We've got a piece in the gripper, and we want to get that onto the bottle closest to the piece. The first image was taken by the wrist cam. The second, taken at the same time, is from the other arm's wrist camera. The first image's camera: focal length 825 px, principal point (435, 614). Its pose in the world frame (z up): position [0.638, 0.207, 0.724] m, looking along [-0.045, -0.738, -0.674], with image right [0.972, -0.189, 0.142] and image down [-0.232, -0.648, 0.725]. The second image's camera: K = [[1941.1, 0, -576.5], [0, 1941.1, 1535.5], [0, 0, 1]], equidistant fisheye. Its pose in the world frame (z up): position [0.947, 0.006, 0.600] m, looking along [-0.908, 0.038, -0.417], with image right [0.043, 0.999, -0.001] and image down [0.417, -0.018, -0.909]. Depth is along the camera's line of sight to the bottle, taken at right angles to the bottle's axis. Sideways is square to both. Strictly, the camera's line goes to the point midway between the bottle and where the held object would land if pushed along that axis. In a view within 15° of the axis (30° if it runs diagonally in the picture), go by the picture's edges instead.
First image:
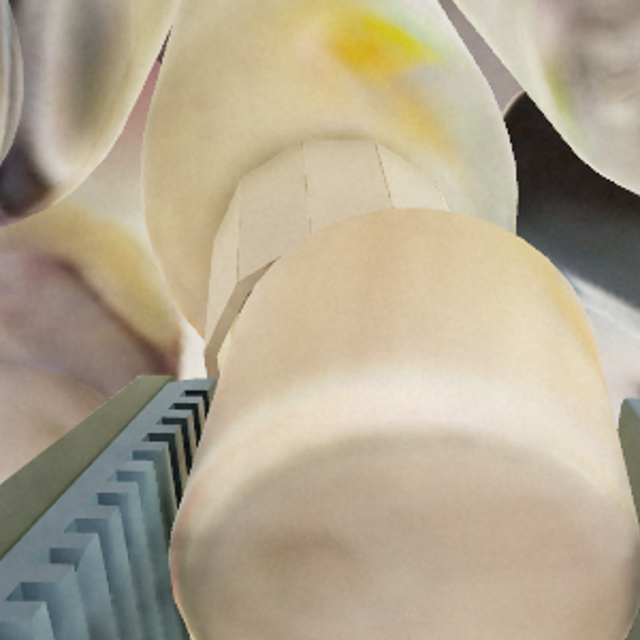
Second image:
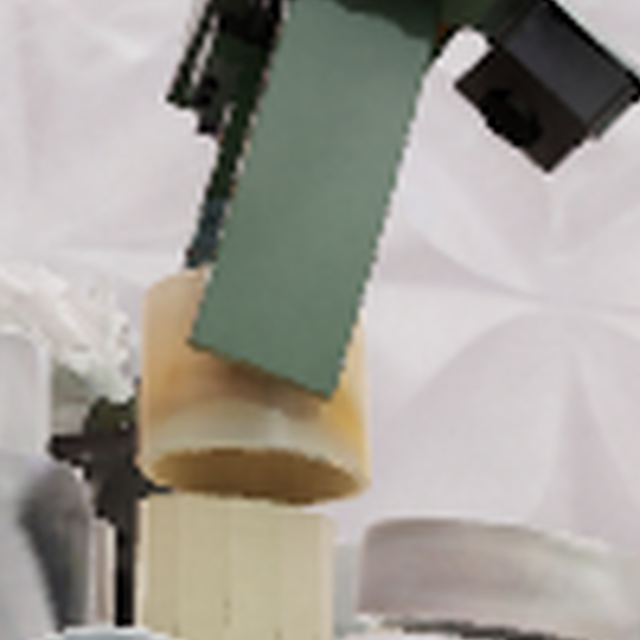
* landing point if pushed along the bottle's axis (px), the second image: (254, 507)
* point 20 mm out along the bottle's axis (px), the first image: (375, 497)
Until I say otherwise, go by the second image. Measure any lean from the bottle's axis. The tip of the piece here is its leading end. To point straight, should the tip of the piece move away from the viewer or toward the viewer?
away
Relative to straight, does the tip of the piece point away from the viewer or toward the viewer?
toward
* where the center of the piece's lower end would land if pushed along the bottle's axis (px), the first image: (409, 371)
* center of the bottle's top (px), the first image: (358, 386)
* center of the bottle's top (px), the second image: (237, 509)
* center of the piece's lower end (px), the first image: (415, 397)
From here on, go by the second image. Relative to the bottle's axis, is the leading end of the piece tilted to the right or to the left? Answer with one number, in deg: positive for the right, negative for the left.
1.2
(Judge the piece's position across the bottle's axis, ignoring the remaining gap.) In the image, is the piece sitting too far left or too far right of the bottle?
Right
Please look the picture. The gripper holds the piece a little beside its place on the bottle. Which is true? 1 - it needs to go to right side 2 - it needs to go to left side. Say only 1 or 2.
2
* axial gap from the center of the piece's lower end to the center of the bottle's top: 5.4 mm
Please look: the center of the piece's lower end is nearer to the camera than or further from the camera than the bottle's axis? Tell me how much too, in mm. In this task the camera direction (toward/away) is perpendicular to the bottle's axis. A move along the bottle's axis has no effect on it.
nearer, 5.3 mm
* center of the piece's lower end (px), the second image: (254, 477)
